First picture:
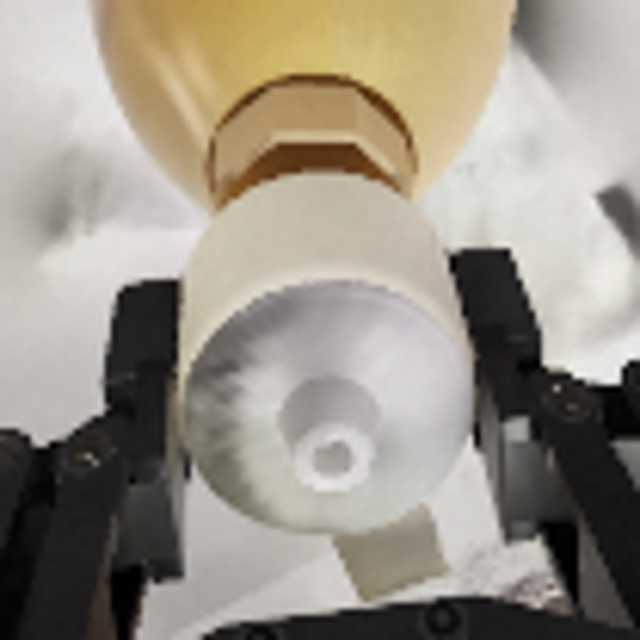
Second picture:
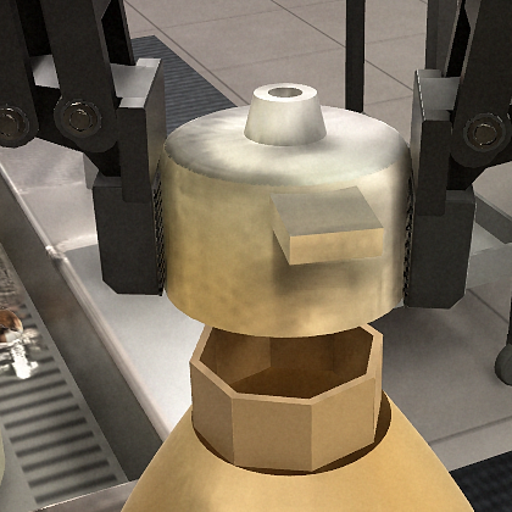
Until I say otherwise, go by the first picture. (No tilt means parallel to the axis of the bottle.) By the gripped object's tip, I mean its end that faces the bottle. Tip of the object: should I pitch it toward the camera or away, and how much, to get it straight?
Toward, 5°

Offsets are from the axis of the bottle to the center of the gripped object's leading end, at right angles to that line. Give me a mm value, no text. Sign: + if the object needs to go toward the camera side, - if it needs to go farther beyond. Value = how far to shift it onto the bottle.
2

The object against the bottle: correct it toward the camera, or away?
toward the camera

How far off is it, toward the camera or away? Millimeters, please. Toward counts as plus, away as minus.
-2 mm
